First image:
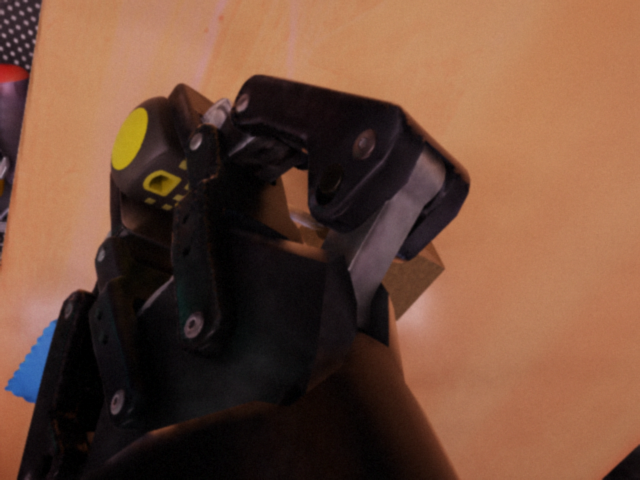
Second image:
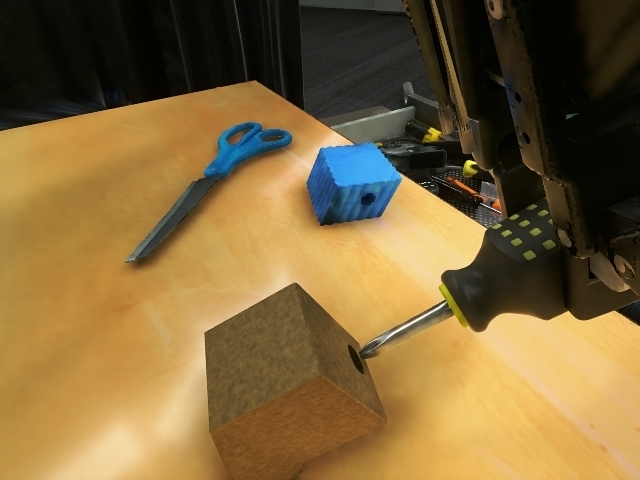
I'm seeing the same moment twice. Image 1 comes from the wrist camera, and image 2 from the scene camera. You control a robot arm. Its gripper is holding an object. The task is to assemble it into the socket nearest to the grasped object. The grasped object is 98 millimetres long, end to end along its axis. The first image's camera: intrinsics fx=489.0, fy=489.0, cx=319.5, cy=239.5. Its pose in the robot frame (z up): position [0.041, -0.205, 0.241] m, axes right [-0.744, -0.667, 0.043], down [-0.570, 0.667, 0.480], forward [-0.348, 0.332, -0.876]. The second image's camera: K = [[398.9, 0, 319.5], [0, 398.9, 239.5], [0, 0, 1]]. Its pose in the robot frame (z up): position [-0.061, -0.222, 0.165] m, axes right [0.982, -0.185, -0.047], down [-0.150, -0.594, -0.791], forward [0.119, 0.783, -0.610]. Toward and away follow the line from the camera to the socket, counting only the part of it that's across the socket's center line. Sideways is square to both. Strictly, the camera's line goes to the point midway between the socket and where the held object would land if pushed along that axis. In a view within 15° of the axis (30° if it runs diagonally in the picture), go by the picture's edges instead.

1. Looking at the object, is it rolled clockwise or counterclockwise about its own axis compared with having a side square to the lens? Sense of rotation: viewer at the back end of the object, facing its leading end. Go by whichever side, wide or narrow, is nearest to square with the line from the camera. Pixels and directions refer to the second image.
clockwise

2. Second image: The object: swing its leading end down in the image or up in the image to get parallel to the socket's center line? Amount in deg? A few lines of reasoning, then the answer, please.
Leading end at [360, 355]
50 mm back along its center line: [484, 289]
If it were straight, that would be at [486, 292]
The difference has a component of 2.9 px up in the image
At about 3.02 px/mm, that's 2.9 / 3.02 = 1.0 mm
Its back end leans asin(1.0 / 50) = 1° that way, so its leading end points down in the image
Answer: 1° up

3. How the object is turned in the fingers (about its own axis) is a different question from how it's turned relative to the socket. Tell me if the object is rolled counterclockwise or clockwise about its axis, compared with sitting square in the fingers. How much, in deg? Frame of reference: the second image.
1° counterclockwise

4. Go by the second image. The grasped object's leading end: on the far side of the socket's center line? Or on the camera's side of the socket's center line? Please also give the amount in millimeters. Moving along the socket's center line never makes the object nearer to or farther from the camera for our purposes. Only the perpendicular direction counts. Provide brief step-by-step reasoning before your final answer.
The second image: leading end at [360, 355], socket at [355, 359]
The first image: leading end at [323, 226], socket at [326, 227]
Let g be the gap along the axis, d the offset away from the second image's camera, and s the offset downward in the second image
s ≈ -0.5 mm
In the second image it looks 2.1 mm out along the axis: 0.97 g + 0.23 d = 2.1
In the first image it looks 1.3 mm out along the axis: 0.71 g + 0.7 d + 0.12 s = 1.3
Solving: g = 2.2 mm, d = -0.3 mm
Answer: 0.3 mm to the camera's side
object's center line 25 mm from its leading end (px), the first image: [285, 209]
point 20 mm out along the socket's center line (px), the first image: [296, 212]
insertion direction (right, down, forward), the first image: [0.65, 0.29, 0.71]
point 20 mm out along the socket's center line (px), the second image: [404, 335]
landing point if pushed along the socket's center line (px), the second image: [355, 358]
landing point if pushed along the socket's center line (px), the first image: [326, 228]
